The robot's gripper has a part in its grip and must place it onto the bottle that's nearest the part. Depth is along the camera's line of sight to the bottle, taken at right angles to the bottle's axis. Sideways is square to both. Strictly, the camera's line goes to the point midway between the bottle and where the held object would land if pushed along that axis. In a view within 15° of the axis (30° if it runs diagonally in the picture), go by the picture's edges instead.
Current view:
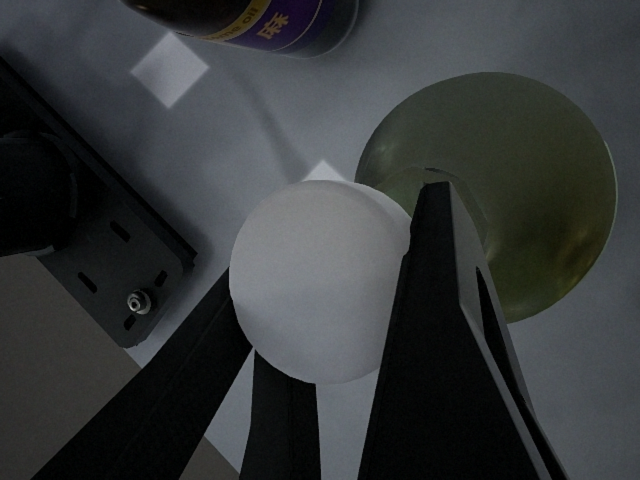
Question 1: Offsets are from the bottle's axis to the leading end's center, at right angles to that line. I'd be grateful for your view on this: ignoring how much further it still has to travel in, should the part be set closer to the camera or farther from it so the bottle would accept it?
closer
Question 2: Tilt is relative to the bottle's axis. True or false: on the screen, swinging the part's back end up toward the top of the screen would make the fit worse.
True
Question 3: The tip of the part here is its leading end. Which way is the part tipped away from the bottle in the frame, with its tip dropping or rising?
dropping
